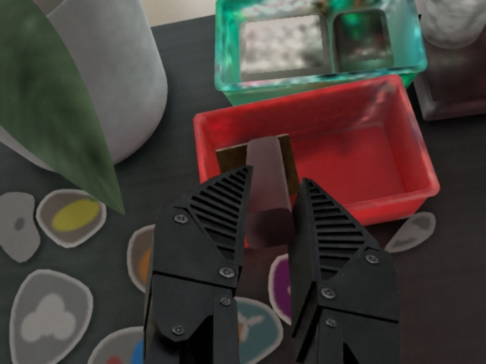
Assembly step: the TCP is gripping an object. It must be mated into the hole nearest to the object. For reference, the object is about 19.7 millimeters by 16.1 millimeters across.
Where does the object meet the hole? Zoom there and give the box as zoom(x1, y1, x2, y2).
zoom(210, 110, 330, 230)
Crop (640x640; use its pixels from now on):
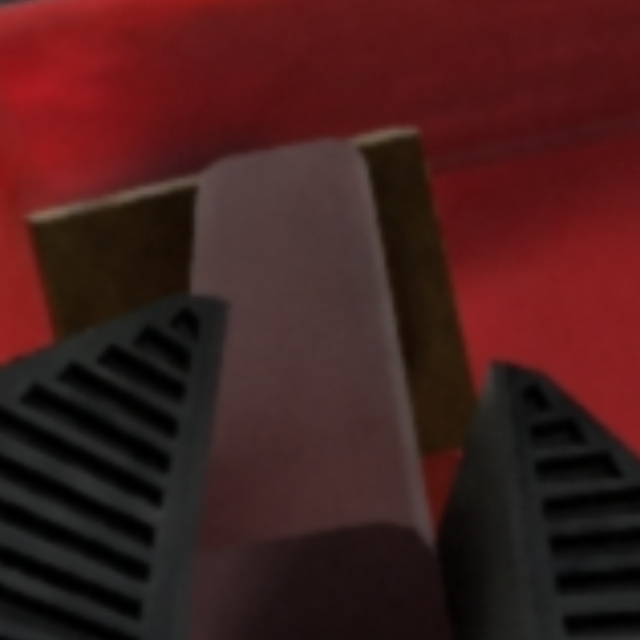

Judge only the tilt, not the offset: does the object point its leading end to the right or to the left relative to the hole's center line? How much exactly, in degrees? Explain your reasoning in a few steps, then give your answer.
Leading end at (288, 214)
50 mm back along its center line: (297, 358)
If it were straight, that would be at (367, 232)
The difference has a component of 66.3 px to the left
At about 10.3 px/mm, that's 66.3 / 10.3 = 6.4 mm
Its rear end leans asin(6.4 / 50) = 7° that way, so its leading end points to the right
Final answer: Right, 7°

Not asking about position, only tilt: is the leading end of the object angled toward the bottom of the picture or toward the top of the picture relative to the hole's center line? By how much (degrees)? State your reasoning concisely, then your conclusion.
Leading end at (288, 214)
50 mm back along its center line: (297, 358)
If it were straight, that would be at (367, 232)
The difference has a component of 127.0 px toward the bottom of the picture
At about 10.41 px/mm, that's 127.0 / 10.41 = 12.2 mm
Its rear end leans asin(12.2 / 50) = 14° that way, so its leading end points toward the top of the picture
Final answer: Up, 14°

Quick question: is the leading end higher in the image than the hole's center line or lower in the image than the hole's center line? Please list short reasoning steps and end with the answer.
Leading end at (288, 214), hole at (311, 316)
Gap along the axis ≈ 5.0 mm
Pushed straight in, it lands at (281, 213)
Its miss has a component of 103.3 px toward the top of the picture
Scale that way ≈ 8.52 px/mm
Offset = 103.3 / 8.52 = 12.1 mm
Final answer: Higher

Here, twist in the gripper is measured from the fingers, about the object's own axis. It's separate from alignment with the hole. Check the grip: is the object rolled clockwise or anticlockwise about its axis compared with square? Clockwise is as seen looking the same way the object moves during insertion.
Anticlockwise

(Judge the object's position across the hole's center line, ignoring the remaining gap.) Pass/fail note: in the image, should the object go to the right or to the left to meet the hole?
To the right

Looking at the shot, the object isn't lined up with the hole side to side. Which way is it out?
Left

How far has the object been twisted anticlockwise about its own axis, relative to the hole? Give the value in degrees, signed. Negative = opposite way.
-1
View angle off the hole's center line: 10°
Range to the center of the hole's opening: 29.7 cm
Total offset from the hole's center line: 12.6 mm
